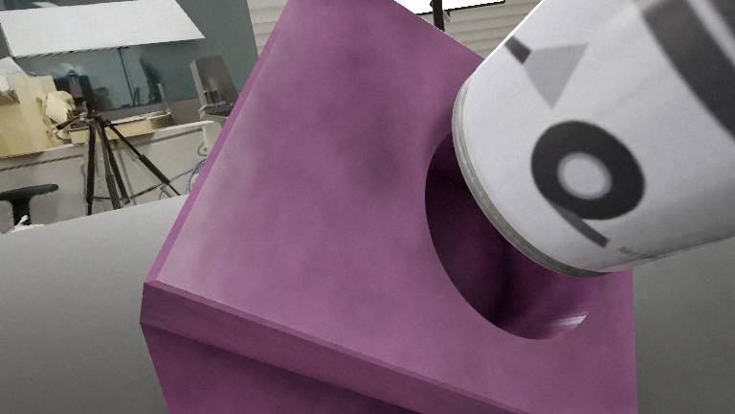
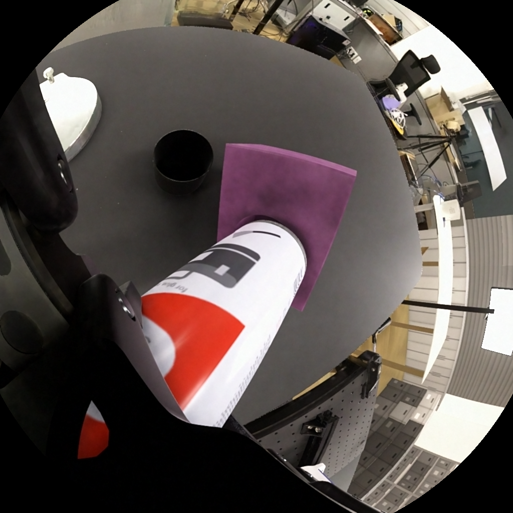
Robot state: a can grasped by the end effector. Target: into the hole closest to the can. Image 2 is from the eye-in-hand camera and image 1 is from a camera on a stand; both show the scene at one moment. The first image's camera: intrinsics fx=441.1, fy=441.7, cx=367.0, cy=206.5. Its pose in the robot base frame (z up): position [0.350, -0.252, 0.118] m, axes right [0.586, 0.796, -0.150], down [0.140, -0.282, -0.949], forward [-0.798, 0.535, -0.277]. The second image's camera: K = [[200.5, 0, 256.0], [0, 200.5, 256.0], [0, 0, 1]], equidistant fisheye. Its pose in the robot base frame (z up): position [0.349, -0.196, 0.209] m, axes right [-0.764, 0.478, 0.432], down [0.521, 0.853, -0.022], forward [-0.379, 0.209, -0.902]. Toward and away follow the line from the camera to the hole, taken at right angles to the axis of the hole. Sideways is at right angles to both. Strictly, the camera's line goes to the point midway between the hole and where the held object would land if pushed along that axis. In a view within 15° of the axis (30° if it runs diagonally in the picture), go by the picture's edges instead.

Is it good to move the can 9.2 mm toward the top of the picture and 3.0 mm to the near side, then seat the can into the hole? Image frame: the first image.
No. That move goes the wrong way. Swing the can's rear end 4° toward the bottom of the picture, pivoting on its leading end. Shift the can 9.2 mm toward the bottom of the picture and 3.0 mm to the near side. Then push it straight in.
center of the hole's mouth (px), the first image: (520, 221)
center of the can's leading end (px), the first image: (549, 163)
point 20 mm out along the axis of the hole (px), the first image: (593, 191)
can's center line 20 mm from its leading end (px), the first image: (630, 113)
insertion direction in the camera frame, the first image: [-0.44, 0.33, 0.83]
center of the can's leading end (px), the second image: (267, 258)
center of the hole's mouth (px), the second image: (262, 250)
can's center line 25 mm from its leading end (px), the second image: (250, 277)
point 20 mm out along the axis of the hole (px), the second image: (249, 263)
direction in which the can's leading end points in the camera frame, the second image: [0.42, -0.43, 0.80]
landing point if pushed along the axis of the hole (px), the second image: (274, 250)
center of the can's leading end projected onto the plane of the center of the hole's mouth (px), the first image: (510, 183)

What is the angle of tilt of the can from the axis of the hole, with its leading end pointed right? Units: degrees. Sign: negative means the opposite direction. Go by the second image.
-1

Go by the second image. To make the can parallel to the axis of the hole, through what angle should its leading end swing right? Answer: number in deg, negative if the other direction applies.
1
